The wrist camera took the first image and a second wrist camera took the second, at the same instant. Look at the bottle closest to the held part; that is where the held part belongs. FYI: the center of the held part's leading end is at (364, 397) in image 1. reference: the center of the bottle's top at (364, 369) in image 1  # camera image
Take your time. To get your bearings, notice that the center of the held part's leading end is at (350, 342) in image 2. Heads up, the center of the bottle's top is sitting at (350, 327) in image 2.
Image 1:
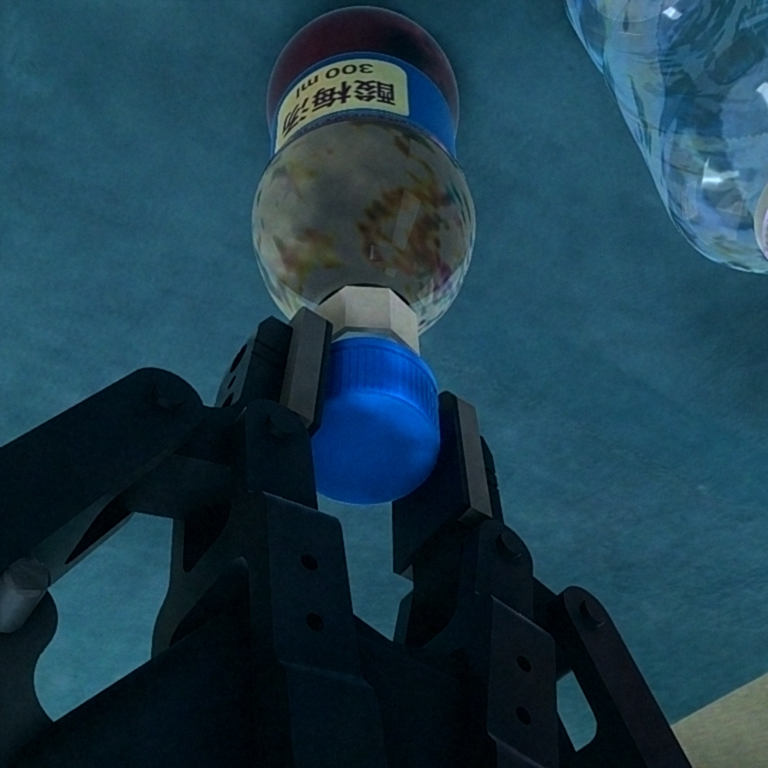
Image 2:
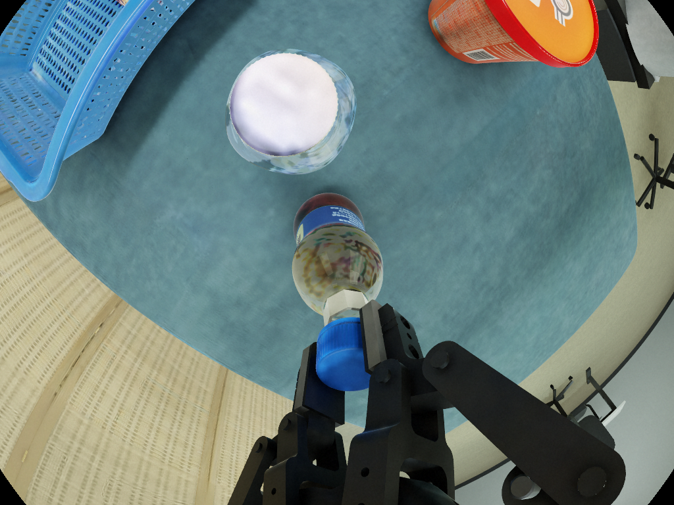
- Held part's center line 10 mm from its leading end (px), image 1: (364, 427)
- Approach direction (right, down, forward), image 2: [-0.11, -0.44, 0.89]
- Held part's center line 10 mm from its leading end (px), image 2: (351, 358)
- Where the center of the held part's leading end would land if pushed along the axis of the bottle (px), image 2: (347, 326)
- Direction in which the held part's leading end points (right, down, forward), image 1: [-0.01, -0.58, 0.82]
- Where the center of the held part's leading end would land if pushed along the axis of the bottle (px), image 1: (364, 363)

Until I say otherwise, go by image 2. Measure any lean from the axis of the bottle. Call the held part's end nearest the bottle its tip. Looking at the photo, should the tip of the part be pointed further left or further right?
It should be pointed further left.

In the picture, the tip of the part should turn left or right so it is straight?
left
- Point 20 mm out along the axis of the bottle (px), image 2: (357, 356)

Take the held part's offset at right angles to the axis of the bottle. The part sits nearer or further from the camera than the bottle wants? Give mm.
Nearer, 0.6 mm.

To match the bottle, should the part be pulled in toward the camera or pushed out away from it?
Pushed out
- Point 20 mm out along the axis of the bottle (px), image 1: (364, 433)
